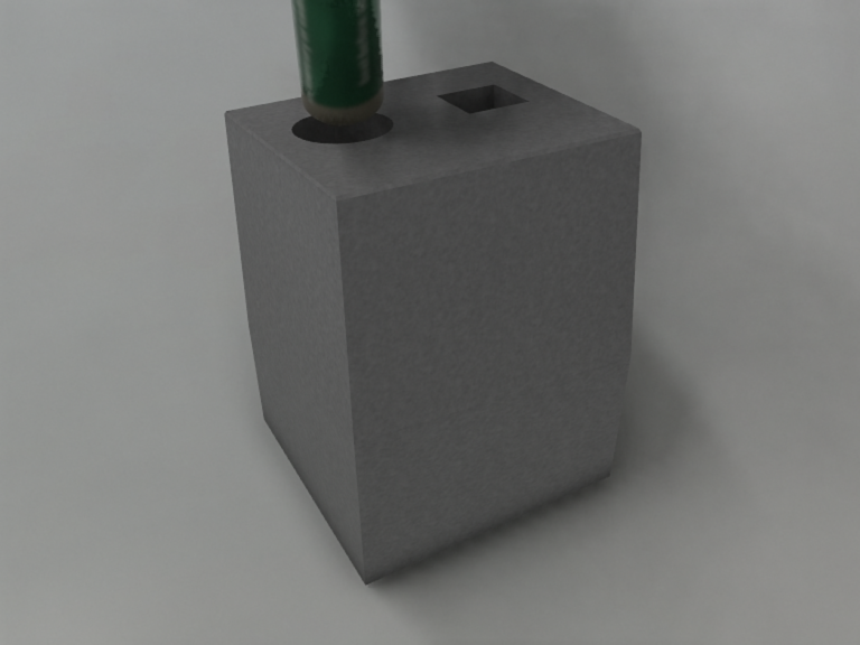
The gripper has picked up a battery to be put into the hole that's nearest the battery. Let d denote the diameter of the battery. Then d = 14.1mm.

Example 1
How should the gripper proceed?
Tilt the battery's rear end 28° farther from the camera, pivoting on its leading end. Then guide it straight in.

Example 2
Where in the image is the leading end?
[343, 98]

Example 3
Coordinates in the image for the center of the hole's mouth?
[342, 126]

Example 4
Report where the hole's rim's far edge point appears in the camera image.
[341, 110]

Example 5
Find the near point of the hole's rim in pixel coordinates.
[343, 143]

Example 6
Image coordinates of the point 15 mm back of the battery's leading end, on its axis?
[338, 32]

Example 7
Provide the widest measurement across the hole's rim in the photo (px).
102

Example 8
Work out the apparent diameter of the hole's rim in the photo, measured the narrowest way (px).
33

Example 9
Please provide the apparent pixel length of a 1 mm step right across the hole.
5.8

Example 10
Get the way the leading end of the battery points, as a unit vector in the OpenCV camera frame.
[-0.01, 0.56, 0.83]

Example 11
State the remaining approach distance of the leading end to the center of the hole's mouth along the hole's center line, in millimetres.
5 mm

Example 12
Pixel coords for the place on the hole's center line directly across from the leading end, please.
[340, 98]

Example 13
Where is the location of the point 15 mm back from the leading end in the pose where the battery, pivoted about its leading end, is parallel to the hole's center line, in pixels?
[337, 10]

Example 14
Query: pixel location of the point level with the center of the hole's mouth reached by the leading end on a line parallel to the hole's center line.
[344, 126]
